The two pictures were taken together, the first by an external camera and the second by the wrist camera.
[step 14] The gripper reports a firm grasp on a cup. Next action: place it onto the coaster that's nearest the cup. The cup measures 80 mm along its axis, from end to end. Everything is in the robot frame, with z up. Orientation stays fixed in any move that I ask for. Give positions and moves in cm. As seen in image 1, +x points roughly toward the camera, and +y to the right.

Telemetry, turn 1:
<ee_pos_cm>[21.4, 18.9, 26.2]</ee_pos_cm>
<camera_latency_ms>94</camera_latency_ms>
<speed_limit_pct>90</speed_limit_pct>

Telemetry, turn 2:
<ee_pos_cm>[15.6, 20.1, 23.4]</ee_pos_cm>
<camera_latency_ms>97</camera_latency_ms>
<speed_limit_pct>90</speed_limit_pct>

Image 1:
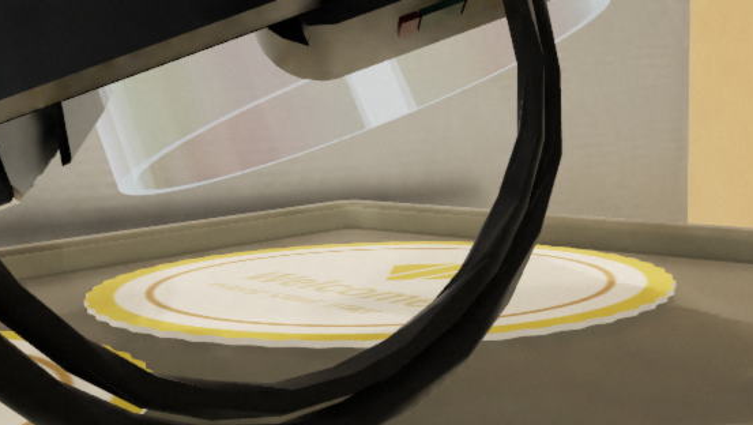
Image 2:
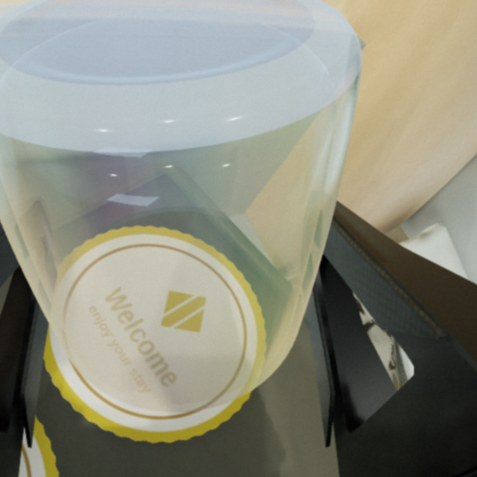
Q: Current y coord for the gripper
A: 20.1 cm
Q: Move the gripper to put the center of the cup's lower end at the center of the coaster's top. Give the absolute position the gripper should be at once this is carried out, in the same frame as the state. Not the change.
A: [15.9, 20.2, 20.9]
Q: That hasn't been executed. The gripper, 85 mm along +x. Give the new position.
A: [24.1, 20.1, 23.4]
